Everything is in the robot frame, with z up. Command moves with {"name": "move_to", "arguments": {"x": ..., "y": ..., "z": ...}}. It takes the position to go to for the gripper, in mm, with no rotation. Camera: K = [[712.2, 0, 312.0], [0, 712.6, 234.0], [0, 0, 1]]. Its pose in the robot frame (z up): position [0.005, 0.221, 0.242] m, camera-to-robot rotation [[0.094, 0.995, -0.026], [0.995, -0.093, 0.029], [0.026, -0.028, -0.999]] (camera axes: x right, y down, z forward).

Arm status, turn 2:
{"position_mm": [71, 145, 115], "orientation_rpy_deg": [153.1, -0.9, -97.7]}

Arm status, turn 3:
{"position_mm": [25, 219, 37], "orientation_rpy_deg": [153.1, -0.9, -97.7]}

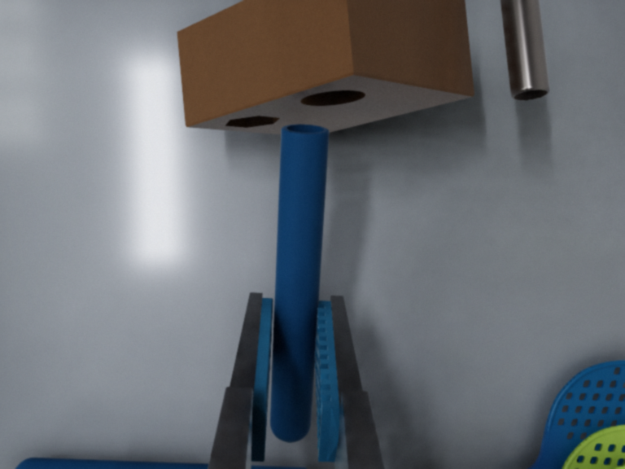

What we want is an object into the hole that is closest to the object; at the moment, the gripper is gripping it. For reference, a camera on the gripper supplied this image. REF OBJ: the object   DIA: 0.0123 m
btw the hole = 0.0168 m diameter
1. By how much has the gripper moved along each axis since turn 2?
[-46, 74, -78]

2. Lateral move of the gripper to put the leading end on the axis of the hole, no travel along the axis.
{"name": "move_to", "arguments": {"x": 25, "y": 227, "z": 35}}
